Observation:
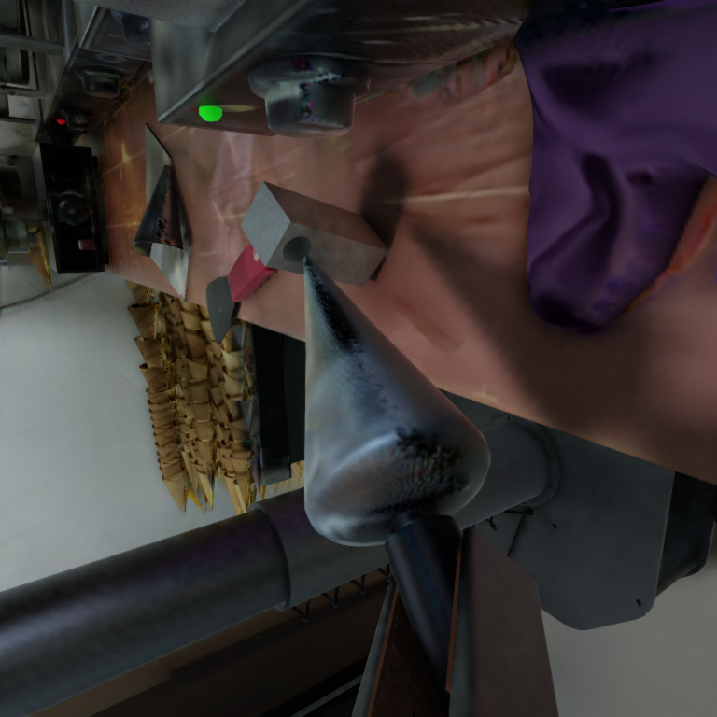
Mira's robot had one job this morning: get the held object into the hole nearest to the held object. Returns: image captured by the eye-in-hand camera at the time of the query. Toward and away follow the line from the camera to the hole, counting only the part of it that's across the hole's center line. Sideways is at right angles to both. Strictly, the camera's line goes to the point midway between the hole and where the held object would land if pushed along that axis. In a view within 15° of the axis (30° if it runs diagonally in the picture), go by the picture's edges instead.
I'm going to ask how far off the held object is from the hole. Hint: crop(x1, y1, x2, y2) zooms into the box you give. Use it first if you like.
crop(260, 200, 380, 320)
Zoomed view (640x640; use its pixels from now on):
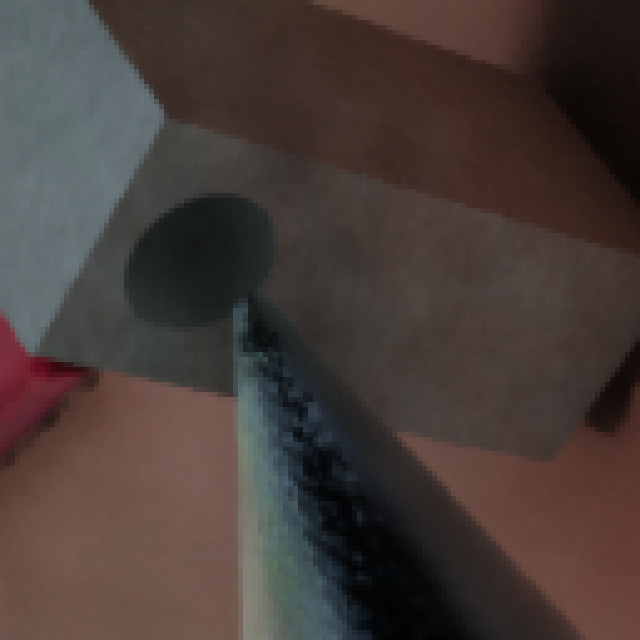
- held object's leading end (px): (249,299)
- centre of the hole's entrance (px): (201,263)
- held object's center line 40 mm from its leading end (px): (352,550)
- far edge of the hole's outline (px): (233,312)
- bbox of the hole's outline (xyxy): [124, 194, 276, 330]
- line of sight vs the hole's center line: 45°
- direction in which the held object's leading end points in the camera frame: [-0.30, -0.69, 0.66]
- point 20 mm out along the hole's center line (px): (286,392)
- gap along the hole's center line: 2.9 mm
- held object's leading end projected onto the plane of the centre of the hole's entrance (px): (237,281)
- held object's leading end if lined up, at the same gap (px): (213,282)
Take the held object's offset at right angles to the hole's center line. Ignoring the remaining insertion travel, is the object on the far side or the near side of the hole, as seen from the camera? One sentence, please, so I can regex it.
It is on the far side.
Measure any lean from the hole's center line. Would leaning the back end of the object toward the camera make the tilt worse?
Yes
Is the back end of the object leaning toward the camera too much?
Yes
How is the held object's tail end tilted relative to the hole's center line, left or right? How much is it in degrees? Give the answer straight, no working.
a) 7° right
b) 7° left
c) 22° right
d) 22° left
b
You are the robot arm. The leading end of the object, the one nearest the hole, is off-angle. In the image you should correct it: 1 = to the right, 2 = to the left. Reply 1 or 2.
2
